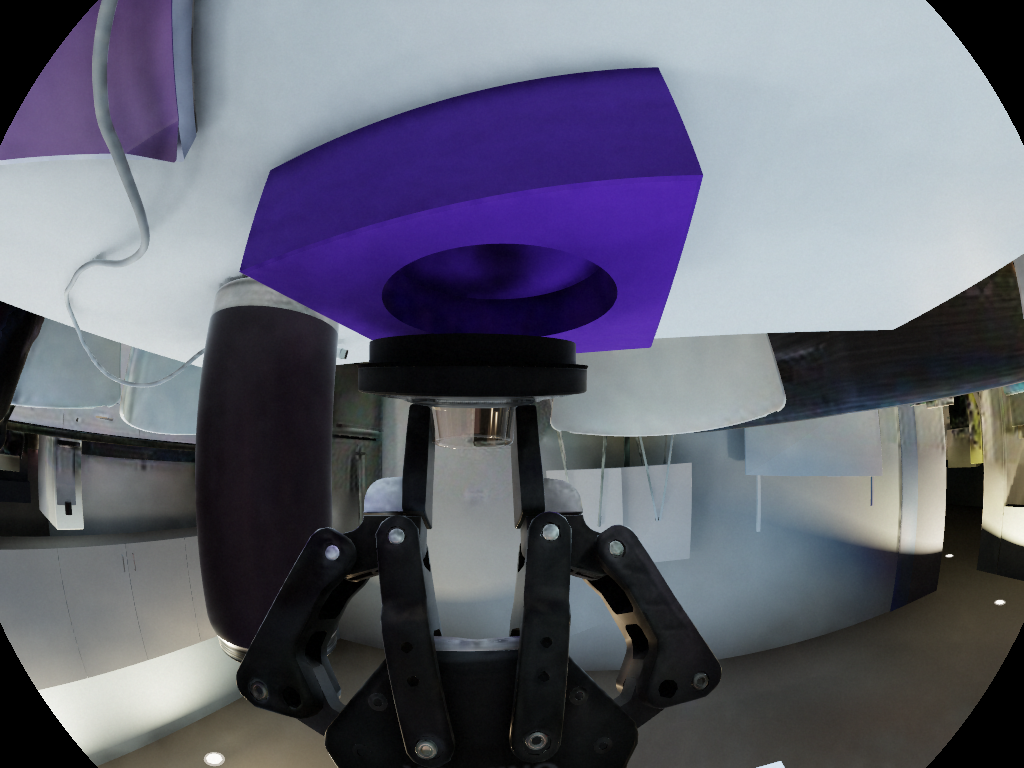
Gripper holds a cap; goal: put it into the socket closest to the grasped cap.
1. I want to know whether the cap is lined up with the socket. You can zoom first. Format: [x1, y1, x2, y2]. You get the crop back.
[260, 100, 740, 580]
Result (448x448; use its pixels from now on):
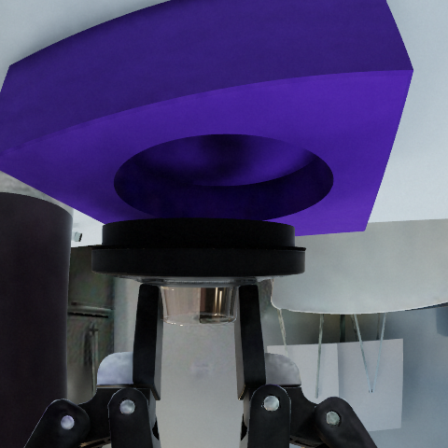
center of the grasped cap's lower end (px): [198, 228]
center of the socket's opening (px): [223, 191]
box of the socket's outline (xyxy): [113, 134, 333, 223]
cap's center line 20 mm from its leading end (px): [198, 283]
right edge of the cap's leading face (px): [292, 229]
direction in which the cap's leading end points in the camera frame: [0.01, -1.00, -0.02]
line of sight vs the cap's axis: 85.3°
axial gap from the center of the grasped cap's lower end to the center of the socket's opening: 14.6 mm
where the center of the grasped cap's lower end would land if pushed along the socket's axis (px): [198, 191]
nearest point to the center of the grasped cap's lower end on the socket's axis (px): [224, 228]
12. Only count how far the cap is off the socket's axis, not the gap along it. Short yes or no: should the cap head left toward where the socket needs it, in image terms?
No
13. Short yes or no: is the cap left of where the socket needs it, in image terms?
Yes
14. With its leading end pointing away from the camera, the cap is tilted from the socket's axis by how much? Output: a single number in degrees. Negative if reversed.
-12.3
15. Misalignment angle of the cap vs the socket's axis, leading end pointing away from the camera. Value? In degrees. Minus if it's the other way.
-12.3
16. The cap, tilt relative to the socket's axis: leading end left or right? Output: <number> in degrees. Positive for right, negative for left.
+0.9
